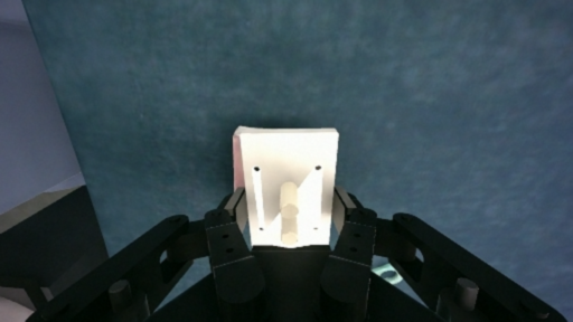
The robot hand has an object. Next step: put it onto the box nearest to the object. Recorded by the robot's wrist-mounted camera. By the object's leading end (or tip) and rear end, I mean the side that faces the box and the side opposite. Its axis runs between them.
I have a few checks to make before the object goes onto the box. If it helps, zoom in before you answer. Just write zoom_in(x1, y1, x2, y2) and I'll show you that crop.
zoom_in(140, 70, 380, 310)
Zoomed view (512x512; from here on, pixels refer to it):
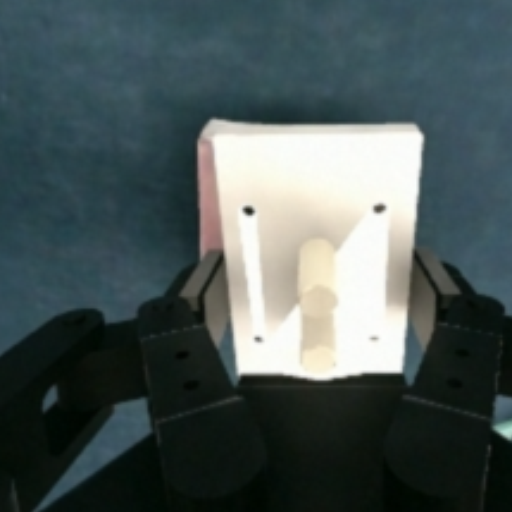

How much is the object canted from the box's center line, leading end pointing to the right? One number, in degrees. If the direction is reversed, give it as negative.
0

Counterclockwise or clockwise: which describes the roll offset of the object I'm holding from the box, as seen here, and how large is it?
Counterclockwise, 6°.

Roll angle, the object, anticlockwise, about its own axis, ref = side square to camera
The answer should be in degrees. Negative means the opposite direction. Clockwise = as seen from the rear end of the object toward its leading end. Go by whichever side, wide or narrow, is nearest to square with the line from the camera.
0

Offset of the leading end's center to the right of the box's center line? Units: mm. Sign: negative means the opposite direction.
+17

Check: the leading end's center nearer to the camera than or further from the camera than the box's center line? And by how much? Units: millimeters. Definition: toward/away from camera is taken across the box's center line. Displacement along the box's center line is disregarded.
Further, 1 mm
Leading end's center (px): (318,265)
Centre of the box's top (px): (271,241)
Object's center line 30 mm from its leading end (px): (319,323)
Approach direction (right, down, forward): [0.01, -0.42, 0.91]
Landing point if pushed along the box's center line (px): (318,247)
